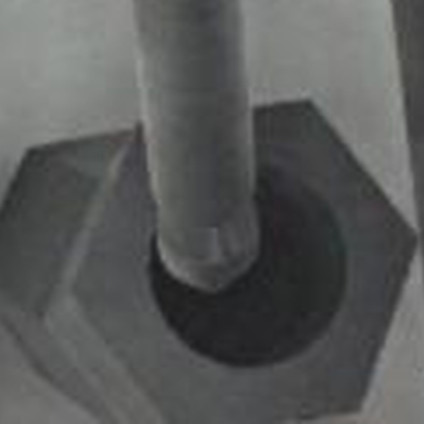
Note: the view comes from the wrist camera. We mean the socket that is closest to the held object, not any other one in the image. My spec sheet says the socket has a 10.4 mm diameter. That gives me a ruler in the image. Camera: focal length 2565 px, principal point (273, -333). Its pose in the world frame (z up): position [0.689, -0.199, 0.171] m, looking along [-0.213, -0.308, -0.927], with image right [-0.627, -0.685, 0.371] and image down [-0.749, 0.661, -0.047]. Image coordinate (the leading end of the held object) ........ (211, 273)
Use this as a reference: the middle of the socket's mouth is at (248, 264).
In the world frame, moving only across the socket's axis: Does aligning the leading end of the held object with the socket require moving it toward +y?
No
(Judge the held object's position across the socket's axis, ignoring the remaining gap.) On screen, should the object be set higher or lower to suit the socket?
higher
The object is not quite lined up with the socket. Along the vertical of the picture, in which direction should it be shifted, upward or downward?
Upward
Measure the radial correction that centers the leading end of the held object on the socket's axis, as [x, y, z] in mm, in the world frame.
[-1.1, -1.9, 0.4]
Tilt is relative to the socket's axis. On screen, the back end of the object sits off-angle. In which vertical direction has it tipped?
Up
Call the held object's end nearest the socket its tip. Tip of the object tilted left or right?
Right
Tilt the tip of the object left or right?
Left
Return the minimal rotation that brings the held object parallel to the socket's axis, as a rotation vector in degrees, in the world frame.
[-10, -22, 4]
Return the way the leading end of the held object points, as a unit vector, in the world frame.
[-0.66, 0.18, -0.73]
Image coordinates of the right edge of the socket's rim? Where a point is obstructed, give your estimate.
(348, 265)
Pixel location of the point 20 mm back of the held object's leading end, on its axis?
(193, 65)
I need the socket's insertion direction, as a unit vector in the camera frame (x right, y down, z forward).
[-0.14, 0.30, 0.94]
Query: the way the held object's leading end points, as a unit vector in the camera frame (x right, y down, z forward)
[0.02, 0.65, 0.76]
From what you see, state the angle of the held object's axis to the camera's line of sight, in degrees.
27°
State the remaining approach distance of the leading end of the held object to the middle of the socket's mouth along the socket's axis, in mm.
Hard to tell when looking along the axis: probably 0 to 7 mm. A look from the side would help.
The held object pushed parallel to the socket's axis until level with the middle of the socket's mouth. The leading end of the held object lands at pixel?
(207, 276)
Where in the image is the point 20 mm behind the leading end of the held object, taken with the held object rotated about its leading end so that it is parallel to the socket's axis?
(263, 239)
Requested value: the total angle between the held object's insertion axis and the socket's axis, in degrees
25°
